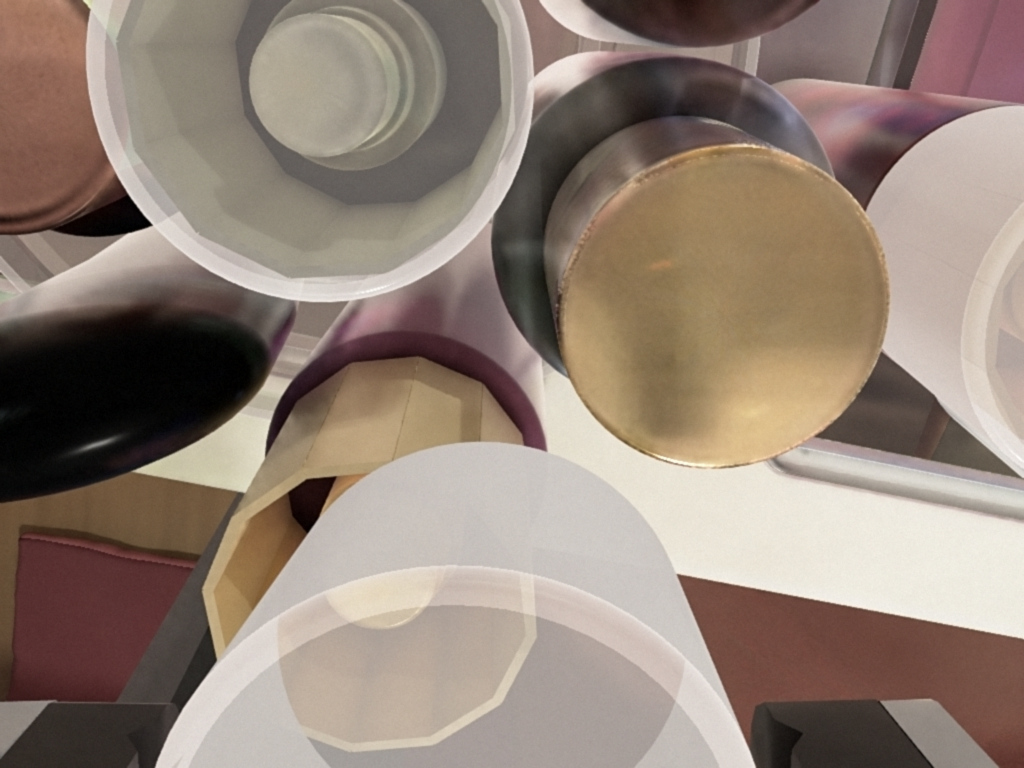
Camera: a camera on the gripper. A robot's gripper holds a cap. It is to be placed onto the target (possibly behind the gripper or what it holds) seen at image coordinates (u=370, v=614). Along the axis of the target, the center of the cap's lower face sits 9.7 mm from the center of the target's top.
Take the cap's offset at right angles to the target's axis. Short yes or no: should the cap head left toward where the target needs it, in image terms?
Yes
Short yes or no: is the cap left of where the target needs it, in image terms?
No
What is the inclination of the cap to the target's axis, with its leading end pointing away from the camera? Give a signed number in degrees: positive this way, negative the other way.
10
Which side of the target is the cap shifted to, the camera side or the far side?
The camera side, 4.1 mm.
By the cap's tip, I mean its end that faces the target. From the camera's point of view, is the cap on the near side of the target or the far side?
The near side.
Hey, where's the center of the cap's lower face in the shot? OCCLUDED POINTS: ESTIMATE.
(482, 641)
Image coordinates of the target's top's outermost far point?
(355, 752)
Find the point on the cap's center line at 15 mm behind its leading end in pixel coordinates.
(477, 697)
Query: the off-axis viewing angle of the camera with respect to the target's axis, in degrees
32
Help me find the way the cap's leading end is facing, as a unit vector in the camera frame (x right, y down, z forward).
[0.00, -0.14, 0.99]
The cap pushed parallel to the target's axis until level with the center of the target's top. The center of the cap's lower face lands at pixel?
(483, 599)
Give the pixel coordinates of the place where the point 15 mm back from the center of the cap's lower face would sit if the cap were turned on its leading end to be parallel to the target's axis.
(479, 720)
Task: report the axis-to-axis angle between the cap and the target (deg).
10
